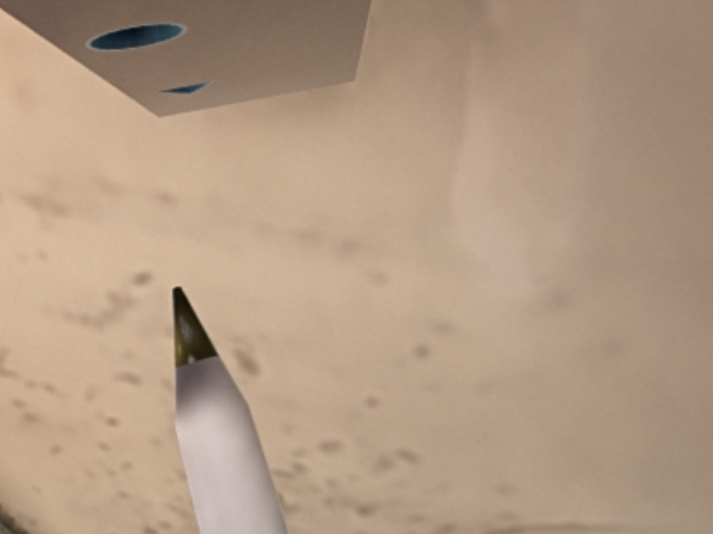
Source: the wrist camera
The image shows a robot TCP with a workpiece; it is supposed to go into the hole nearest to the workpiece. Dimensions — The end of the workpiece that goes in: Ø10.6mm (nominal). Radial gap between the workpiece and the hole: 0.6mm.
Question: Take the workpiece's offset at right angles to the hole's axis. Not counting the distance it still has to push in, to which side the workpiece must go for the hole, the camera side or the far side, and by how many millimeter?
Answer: To the camera side, 1.6 mm.

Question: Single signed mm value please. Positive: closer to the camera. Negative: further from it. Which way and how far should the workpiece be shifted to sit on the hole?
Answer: 1.6

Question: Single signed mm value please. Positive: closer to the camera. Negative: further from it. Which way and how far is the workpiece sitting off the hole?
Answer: -1.6

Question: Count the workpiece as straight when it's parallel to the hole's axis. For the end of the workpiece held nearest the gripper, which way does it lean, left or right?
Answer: right

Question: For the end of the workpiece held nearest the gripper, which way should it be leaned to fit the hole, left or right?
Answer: left

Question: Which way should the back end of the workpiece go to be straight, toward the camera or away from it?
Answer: Away from the camera, by 9°.

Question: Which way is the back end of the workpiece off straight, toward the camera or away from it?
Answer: Toward the camera, by 9°.
